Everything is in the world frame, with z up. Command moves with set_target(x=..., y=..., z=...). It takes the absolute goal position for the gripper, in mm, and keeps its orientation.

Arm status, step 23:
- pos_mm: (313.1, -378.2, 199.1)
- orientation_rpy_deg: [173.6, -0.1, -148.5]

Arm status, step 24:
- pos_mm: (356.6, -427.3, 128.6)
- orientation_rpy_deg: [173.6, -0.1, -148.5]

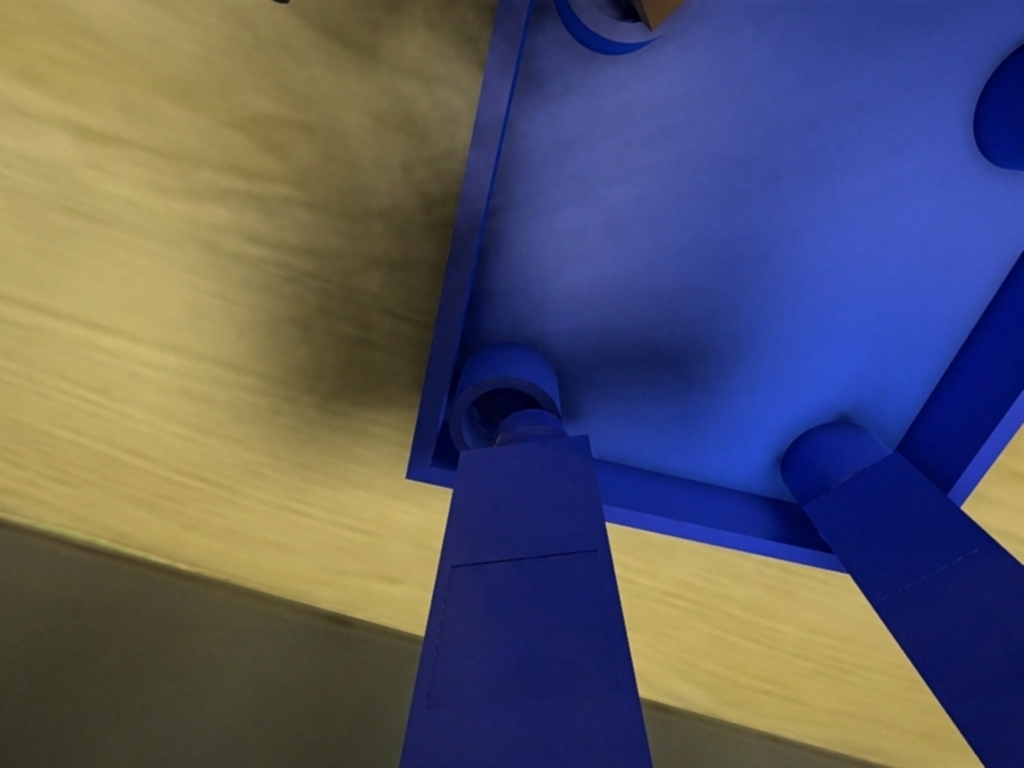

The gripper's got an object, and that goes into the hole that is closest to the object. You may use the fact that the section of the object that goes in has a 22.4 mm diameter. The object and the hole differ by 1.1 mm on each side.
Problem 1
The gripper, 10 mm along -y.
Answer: set_target(x=356.6, y=-437.3, z=128.6)
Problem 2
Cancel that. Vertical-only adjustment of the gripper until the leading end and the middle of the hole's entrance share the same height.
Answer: set_target(x=356.6, y=-427.3, z=127.1)
